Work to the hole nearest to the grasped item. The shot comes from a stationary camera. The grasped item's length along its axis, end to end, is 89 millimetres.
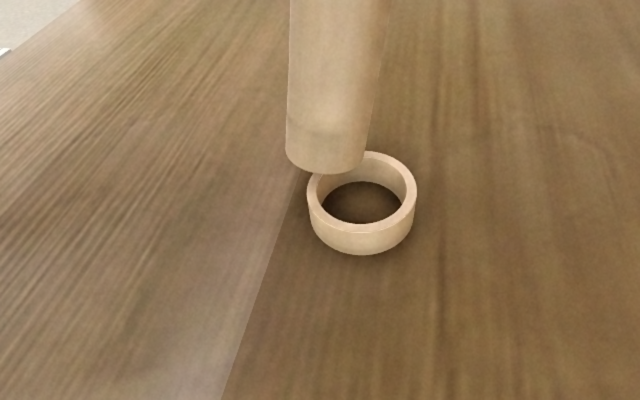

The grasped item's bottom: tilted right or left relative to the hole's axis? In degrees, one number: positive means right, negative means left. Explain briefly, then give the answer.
Bottom at (324, 152)
50 mm back along its center line: (338, 12)
If it were straight, that would be at (311, 22)
The difference has a component of 26.3 px right
At about 3.45 px/mm, that's 26.3 / 3.45 = 7.6 mm
Its tail end leans asin(7.6 / 50) = 9° that way, so its bottom points left
Answer: -9
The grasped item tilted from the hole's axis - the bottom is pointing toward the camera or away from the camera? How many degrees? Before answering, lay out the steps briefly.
If it were straight, the grasped item would be seen about 47° from end-on
It's seen about 56° from end-on
Its tail end leans 56 - 47 = 9° away from the camera, so its bottom points toward the camera
Answer: toward, 9°
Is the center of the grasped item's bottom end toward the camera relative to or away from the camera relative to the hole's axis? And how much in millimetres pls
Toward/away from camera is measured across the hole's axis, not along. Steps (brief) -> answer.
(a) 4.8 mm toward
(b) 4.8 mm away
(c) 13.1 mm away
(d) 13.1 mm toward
Bottom at (324, 152), hole at (360, 188)
Gap along the axis ≈ 7.0 mm
Pushed straight in, it lands at (325, 165)
Its miss has a component of 24.8 px away from the camera
Scale that way ≈ 1.9 px/mm
Offset = 24.8 / 1.9 = 13.1 mm
Answer: c
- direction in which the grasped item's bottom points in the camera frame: [-0.07, 0.75, 0.66]
